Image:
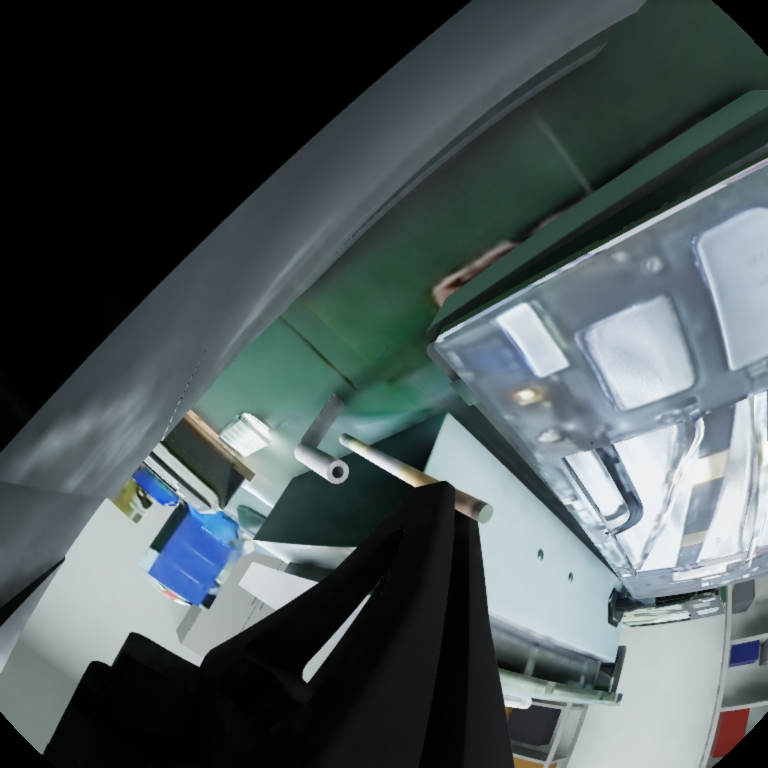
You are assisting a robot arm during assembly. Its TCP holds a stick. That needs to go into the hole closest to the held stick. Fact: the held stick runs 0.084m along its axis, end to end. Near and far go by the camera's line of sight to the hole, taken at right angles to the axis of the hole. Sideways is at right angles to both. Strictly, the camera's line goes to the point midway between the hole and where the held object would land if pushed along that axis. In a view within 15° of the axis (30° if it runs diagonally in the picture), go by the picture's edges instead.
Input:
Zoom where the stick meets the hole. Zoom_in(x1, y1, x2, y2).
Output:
zoom_in(280, 370, 420, 510)
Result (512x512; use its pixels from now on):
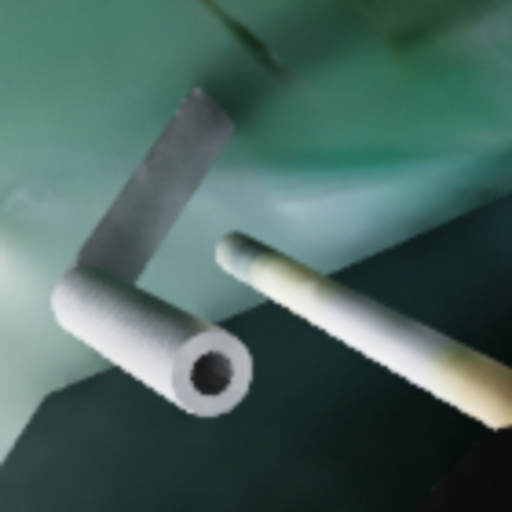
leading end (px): (234,251)
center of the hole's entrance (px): (212,374)
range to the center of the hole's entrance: 15.5 cm
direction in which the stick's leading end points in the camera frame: [-0.48, -0.07, 0.88]
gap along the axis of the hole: 3 mm
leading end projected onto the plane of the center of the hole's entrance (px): (222,246)
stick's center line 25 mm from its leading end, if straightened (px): (340,288)
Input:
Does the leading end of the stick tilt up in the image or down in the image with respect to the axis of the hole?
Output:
up
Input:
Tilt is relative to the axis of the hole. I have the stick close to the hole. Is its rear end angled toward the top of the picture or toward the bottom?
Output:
Bottom
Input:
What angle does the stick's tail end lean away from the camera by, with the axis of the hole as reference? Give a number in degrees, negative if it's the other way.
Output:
-0.8
